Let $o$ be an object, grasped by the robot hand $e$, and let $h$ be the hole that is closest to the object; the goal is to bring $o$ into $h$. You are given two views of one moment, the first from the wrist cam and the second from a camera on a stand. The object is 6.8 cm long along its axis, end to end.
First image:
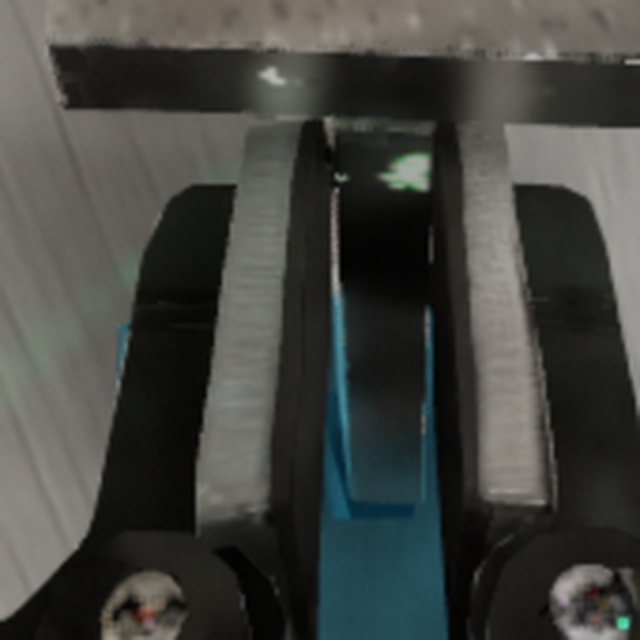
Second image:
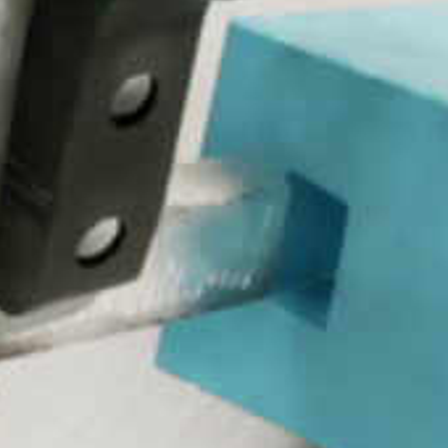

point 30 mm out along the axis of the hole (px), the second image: (136, 287)
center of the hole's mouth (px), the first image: (363, 451)
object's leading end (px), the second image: (257, 224)
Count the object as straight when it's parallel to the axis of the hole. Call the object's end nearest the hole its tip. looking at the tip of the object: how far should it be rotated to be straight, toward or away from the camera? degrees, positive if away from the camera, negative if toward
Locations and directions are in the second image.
+6°
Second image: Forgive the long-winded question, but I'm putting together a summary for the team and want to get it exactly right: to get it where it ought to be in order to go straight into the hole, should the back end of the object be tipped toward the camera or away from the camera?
Toward
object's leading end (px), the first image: (380, 444)
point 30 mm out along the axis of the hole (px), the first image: (329, 308)
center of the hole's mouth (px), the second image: (305, 249)
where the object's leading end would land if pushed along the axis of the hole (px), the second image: (295, 217)
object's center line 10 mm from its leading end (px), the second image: (194, 235)
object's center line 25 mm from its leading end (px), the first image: (377, 309)
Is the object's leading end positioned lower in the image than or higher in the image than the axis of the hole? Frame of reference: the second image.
higher
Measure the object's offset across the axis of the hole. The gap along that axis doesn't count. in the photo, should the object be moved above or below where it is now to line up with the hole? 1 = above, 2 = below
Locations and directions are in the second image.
2
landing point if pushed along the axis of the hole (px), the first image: (387, 475)
